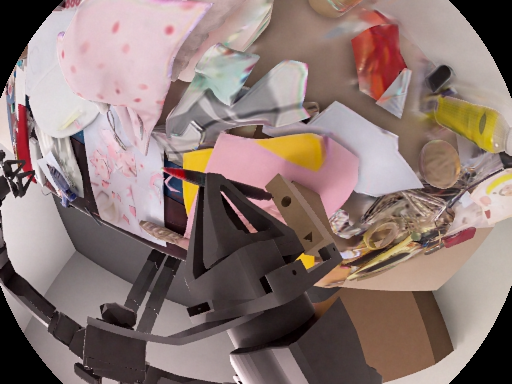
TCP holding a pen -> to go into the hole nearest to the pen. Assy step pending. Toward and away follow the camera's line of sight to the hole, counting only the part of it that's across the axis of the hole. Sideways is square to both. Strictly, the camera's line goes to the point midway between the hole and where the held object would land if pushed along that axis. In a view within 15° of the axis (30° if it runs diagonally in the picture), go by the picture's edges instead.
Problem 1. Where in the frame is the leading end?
x=273, y=197
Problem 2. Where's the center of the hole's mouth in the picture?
x=286, y=201
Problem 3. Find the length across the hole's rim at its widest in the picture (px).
12 px
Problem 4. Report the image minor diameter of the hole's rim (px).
9 px
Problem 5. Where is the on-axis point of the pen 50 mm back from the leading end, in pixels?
x=234, y=187
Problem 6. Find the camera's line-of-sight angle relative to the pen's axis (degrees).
46 deg
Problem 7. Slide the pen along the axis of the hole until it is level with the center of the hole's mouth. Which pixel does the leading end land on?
x=285, y=204
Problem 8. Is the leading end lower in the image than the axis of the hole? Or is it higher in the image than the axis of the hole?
Lower
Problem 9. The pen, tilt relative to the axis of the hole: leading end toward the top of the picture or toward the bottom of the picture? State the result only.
Up
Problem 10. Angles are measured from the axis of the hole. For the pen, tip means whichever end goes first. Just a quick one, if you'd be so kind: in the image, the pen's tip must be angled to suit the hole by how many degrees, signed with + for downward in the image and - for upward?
+10°
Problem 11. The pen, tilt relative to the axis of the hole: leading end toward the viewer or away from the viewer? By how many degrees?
Toward, 3 deg
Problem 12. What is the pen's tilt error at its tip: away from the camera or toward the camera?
The tip is off by 3° toward the camera.
